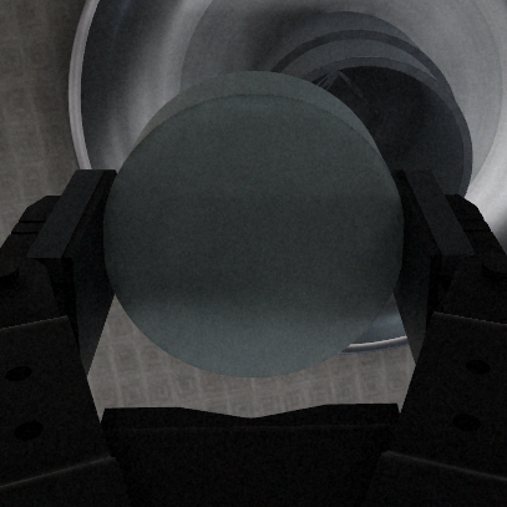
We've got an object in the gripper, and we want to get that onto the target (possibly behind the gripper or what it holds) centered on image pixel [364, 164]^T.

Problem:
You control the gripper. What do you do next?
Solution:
Shift the object 23 mm to the right and 1 mm nearer to the camera. Then guide it straight on.
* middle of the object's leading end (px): (255,201)
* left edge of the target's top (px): (255,181)
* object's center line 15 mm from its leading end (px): (255,228)
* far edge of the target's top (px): (377,264)
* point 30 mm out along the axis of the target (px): (384,220)
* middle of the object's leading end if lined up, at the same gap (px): (369,178)
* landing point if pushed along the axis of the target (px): (256,185)
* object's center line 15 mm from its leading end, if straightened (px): (254,231)
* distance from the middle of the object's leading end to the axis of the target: 23 mm
